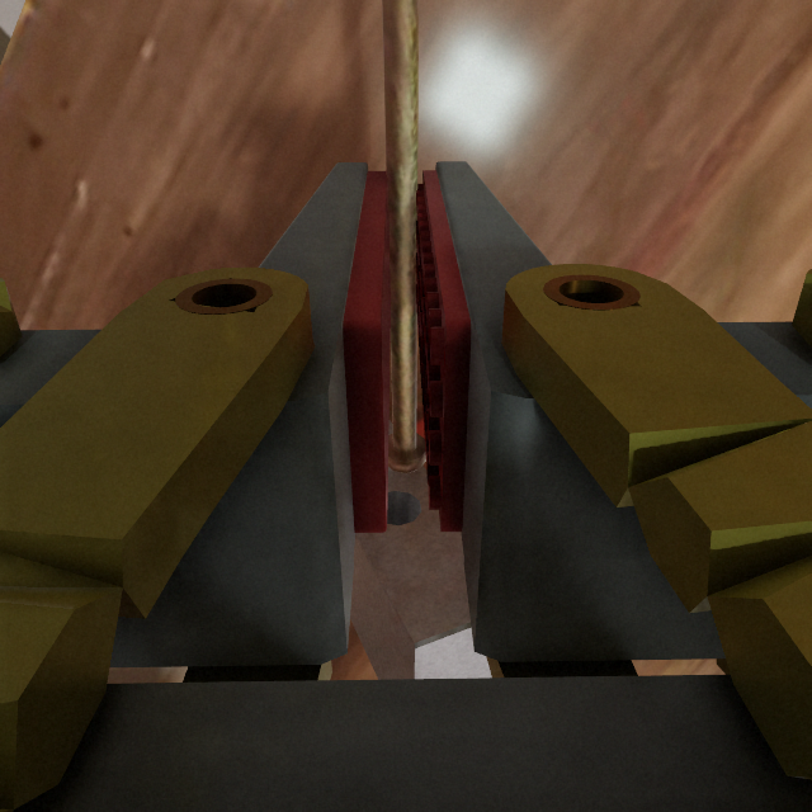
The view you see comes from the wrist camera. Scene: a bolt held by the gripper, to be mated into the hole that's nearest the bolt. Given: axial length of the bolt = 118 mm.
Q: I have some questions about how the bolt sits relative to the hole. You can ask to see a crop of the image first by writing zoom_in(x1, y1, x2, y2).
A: zoom_in(310, 320, 570, 580)
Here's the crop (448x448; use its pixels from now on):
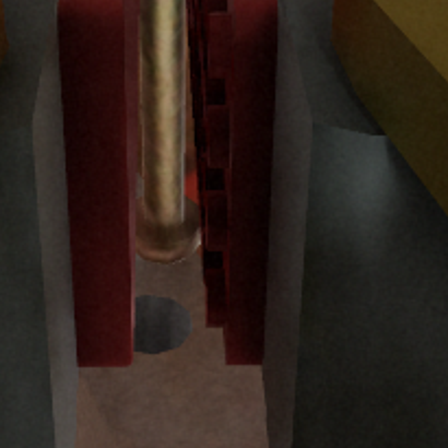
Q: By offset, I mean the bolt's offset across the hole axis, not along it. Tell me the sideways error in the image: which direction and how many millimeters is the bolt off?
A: Right, 1.7 mm
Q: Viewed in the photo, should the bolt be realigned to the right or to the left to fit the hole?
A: Left
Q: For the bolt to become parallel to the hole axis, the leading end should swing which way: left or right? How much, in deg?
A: Left, 1 deg
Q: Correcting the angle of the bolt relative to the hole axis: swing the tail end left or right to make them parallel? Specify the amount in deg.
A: Right, 1 deg
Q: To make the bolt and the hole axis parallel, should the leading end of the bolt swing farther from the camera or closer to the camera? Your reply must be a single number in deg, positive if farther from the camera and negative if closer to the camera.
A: -7
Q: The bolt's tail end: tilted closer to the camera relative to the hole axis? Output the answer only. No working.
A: Yes
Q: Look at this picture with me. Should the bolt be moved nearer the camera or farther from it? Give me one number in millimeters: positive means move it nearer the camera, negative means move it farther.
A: +0.7 mm
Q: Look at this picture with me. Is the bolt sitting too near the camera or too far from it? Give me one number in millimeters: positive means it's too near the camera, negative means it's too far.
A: -0.7 mm
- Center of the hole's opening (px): (149, 323)
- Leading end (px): (164, 242)
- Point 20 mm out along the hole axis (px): (149, 189)
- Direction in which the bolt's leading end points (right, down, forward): [0.01, 0.75, 0.66]
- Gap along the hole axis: 12.0 mm
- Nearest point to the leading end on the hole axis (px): (149, 245)
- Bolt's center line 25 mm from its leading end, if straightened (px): (164, 51)
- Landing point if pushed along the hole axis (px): (164, 319)
